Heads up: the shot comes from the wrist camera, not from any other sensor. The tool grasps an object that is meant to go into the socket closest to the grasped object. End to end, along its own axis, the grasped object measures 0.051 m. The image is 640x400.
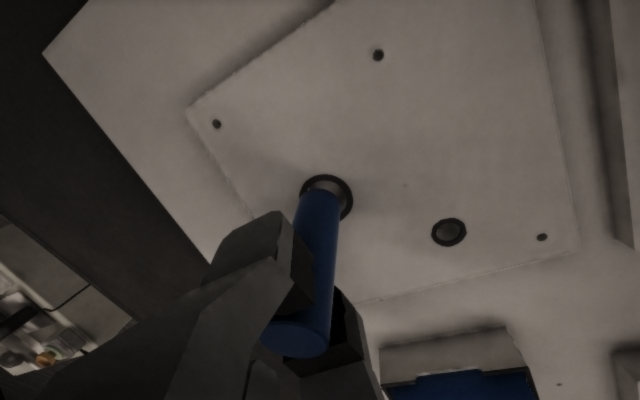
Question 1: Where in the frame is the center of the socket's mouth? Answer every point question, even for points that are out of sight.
[325, 200]

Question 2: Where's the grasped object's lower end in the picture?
[319, 205]

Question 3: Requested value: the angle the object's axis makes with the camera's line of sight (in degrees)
37.5 degrees

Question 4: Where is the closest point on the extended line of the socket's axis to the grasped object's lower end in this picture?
[323, 206]

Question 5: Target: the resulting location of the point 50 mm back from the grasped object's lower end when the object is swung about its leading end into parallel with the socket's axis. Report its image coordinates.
[278, 313]

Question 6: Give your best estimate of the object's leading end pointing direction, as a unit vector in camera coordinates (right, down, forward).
[0.12, -0.58, 0.81]

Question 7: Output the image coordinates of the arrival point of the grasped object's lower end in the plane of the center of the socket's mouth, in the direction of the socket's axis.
[321, 199]

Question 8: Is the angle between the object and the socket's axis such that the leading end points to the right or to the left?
left

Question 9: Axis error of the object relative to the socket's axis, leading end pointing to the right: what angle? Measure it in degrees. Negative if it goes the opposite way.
-5.6

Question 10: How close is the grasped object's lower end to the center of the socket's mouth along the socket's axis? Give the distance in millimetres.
5.4 mm

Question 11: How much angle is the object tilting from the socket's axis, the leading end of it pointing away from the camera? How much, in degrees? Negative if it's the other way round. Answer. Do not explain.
-8.9

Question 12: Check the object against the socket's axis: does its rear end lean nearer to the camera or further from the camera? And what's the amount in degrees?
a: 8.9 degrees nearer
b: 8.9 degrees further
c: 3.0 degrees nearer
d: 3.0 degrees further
b

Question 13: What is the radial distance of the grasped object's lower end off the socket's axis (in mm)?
1.5 mm
